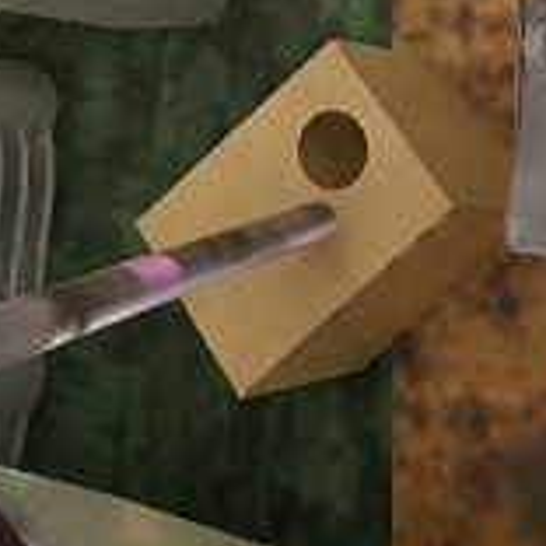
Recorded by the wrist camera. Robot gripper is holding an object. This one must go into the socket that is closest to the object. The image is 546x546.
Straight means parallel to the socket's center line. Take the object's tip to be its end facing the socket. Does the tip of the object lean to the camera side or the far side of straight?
It leans to the far side, by 8°.
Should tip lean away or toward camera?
toward
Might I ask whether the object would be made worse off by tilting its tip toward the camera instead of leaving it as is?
No
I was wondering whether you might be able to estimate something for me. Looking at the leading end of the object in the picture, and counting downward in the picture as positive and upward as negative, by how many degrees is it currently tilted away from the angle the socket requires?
-5°
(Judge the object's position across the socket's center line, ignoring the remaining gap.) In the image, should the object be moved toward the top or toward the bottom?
Top
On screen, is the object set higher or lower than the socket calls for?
lower
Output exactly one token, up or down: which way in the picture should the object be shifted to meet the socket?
up
